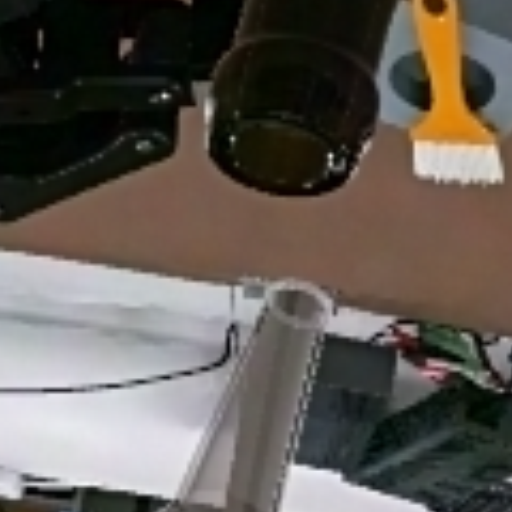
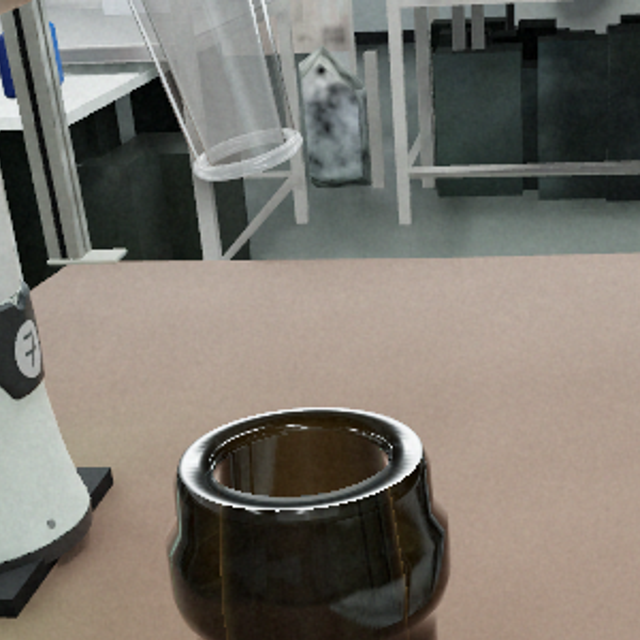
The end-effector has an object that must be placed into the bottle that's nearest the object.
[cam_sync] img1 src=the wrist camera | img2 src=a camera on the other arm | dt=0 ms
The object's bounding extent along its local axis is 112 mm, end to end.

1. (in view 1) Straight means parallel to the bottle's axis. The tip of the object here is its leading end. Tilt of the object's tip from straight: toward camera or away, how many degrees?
Away, 10°
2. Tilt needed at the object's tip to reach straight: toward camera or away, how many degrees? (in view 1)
Toward, 10°
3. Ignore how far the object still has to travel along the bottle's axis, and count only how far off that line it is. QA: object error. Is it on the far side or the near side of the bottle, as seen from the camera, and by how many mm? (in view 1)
Near side, 5.0 mm
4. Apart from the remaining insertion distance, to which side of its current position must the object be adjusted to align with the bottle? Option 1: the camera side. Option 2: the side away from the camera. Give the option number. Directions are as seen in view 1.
2
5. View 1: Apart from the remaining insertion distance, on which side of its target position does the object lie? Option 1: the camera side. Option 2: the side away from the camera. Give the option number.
1
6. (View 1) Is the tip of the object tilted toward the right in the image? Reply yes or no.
yes
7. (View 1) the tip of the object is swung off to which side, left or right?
right
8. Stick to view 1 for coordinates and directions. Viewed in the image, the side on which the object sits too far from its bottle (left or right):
Right
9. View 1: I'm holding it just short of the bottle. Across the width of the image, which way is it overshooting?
To the right.
